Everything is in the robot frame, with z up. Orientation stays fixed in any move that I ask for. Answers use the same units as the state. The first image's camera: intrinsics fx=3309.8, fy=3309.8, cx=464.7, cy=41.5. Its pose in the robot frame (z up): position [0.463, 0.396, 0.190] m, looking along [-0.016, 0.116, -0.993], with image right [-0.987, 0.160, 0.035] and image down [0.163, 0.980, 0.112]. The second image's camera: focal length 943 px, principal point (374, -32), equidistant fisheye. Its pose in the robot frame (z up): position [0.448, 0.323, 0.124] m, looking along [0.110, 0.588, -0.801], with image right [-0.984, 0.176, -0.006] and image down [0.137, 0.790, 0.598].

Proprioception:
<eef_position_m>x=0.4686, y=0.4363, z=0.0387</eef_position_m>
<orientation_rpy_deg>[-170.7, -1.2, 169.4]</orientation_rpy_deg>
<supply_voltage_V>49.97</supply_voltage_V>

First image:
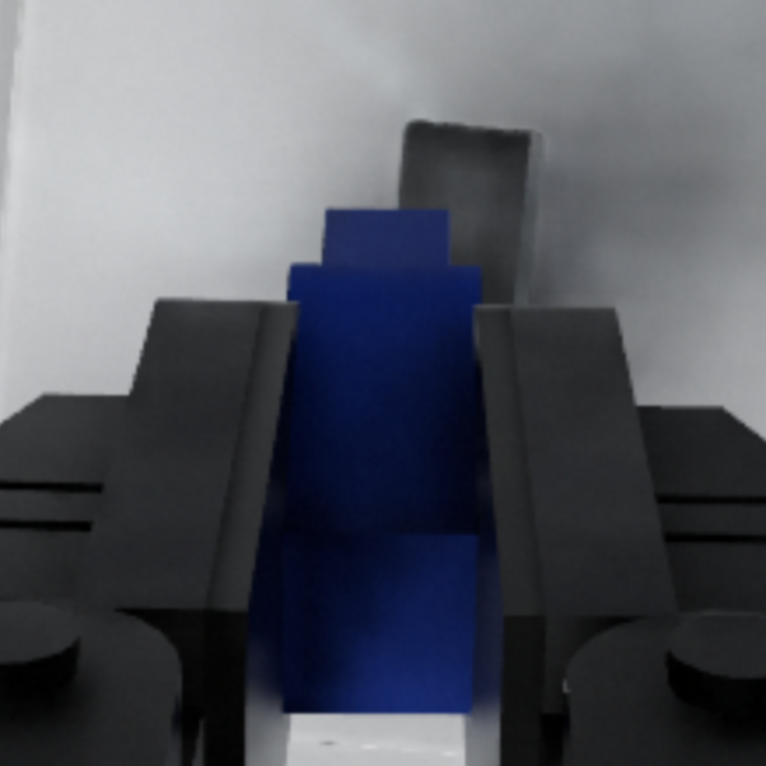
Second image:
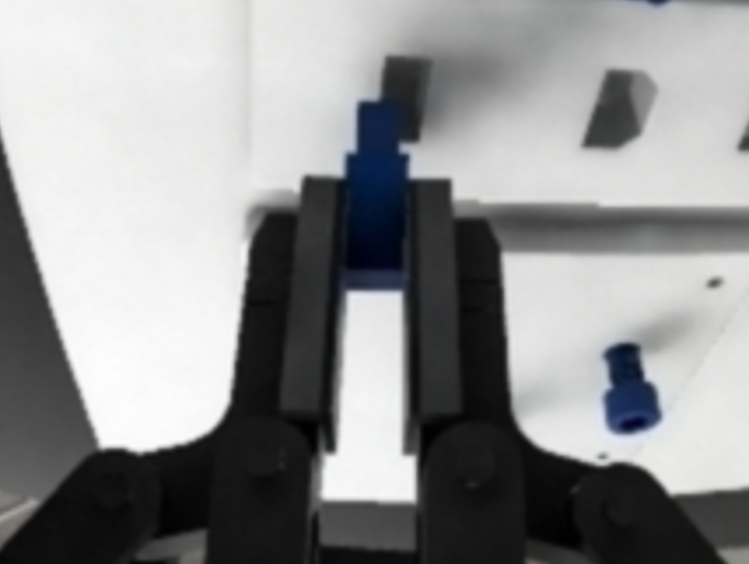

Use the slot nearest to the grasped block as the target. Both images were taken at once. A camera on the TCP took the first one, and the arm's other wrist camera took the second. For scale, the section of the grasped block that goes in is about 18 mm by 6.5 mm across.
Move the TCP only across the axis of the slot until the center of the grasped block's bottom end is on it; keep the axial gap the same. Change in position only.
x=-0.0042, y=-0.0017, z=0.0000

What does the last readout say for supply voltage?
49.97 V
